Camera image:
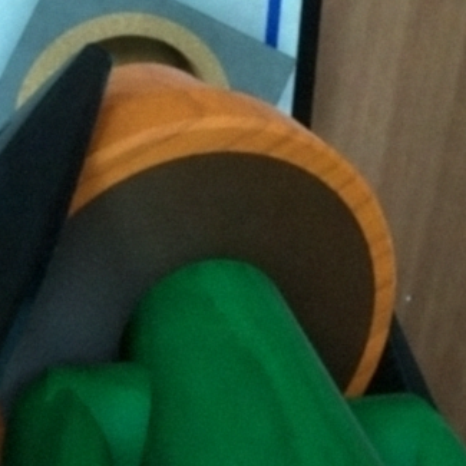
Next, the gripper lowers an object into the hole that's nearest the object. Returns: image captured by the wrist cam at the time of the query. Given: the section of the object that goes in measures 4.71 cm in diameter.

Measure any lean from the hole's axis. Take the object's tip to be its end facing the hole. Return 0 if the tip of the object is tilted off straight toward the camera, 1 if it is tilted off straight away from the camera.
0
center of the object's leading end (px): (139, 150)
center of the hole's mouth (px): (129, 121)
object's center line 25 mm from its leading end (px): (159, 206)
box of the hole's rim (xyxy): [38, 35, 212, 208]
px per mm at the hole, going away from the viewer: 3.4
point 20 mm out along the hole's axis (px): (136, 143)
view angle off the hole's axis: 16 degrees
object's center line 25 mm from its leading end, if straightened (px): (154, 193)
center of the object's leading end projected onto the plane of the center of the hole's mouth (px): (131, 125)
